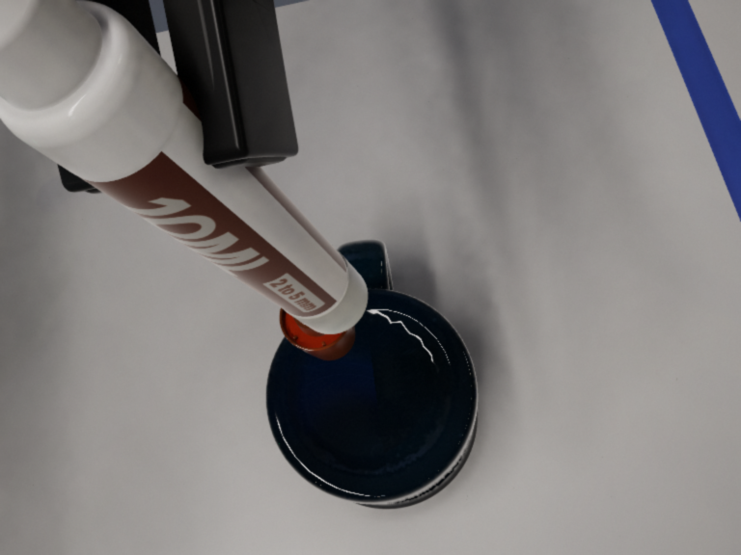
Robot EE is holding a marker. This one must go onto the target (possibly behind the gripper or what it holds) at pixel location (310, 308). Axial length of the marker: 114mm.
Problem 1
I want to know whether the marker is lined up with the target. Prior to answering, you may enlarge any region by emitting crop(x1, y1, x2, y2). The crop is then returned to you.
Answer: crop(260, 180, 430, 350)
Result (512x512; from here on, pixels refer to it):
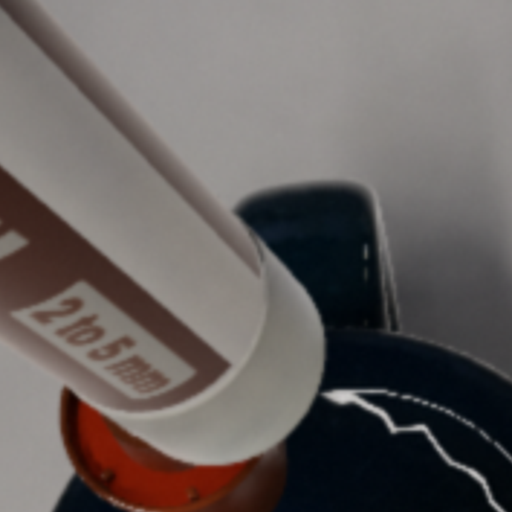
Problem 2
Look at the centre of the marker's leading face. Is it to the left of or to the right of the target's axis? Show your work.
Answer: Leading end at [222, 359], target at [153, 388]
Gap along the axis ≈ 2.3 mm
Pushed straight on, it lands at [226, 367]
Its miss has a component of 72.2 px right
Scale that way ≈ 11.87 px/mm
Offset = 72.2 / 11.87 = 6.1 mm
Final answer: Right
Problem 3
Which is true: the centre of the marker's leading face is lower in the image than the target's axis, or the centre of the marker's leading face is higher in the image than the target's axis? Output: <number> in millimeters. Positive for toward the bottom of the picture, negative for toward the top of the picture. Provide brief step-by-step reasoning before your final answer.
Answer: Leading end at [222, 359], target at [153, 388]
Gap along the axis ≈ 2.3 mm
Pushed straight on, it lands at [226, 367]
Its miss has a component of 18.0 px toward the top of the picture
Scale that way ≈ 11.6 px/mm
Offset = 18.0 / 11.6 = 1.6 mm
Final answer: -1.6
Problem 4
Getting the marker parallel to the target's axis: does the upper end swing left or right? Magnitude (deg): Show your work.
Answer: Leading end at [222, 359]
30 mm back along its center line: [78, 237]
If it were straight, that would be at [145, 224]
The difference has a component of 68.3 px left
At about 14.79 px/mm, that's 68.3 / 14.79 = 4.6 mm
Its upper end leans asin(4.6 / 30) = 9° that way, so its leading end points right
Final answer: Right, 9 deg
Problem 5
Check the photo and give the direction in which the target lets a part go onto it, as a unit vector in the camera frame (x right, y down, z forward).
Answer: [0.11, 0.33, 0.94]
